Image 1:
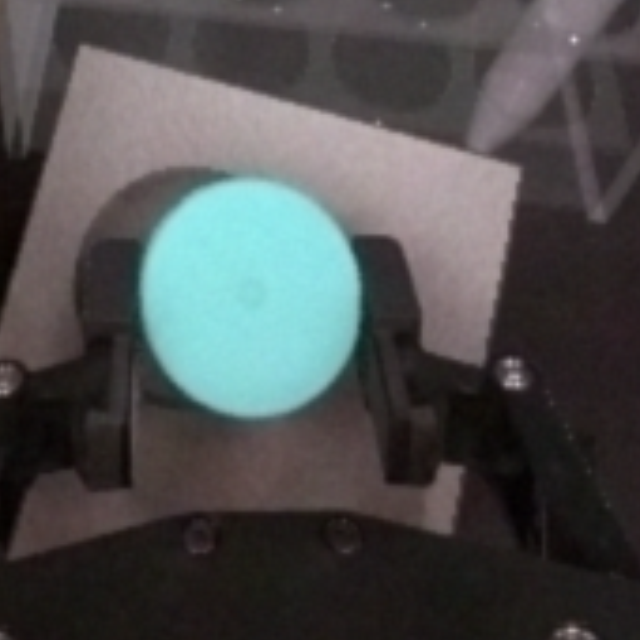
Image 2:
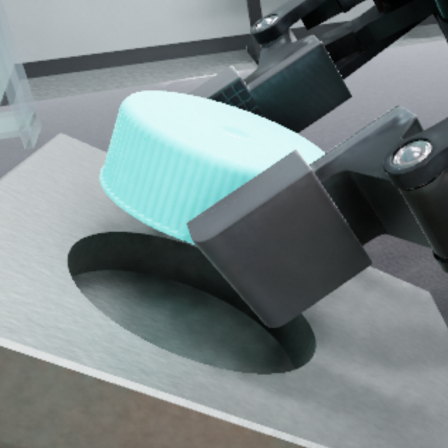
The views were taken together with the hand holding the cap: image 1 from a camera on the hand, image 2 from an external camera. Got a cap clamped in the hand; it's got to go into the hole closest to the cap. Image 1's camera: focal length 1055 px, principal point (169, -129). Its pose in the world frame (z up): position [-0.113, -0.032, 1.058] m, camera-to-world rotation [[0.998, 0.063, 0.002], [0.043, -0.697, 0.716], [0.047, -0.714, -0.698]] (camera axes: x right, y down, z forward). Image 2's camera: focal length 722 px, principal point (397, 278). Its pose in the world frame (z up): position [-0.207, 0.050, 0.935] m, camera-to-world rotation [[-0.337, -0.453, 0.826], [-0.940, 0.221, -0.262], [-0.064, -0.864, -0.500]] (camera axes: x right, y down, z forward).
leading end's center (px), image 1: (246, 290)
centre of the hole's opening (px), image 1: (188, 285)
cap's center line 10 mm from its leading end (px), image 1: (250, 293)
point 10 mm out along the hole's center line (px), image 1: (190, 295)
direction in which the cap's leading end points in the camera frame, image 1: [0.01, 0.33, 0.94]
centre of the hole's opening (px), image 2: (200, 296)
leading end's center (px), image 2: (213, 205)
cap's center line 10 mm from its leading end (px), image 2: (231, 148)
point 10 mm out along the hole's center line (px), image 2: (225, 242)
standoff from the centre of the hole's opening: 12 mm
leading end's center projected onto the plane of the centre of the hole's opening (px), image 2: (184, 268)
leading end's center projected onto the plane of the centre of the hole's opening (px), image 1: (239, 278)
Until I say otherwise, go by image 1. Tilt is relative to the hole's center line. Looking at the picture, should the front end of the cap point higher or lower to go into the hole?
higher
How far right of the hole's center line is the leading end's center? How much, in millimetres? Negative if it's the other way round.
+9
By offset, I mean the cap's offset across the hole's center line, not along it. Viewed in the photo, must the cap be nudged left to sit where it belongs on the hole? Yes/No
Yes
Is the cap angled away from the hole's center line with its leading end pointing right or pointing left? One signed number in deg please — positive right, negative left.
+1.3
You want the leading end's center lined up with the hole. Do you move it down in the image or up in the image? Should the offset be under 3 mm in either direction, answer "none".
none
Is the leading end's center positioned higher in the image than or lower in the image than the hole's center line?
higher
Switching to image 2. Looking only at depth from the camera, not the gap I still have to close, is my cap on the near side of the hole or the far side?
It's on the far side.
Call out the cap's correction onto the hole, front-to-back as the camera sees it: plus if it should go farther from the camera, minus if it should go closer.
-8 mm
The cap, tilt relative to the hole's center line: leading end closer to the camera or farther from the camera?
farther
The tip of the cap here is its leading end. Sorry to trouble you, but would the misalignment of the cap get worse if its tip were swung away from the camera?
Yes
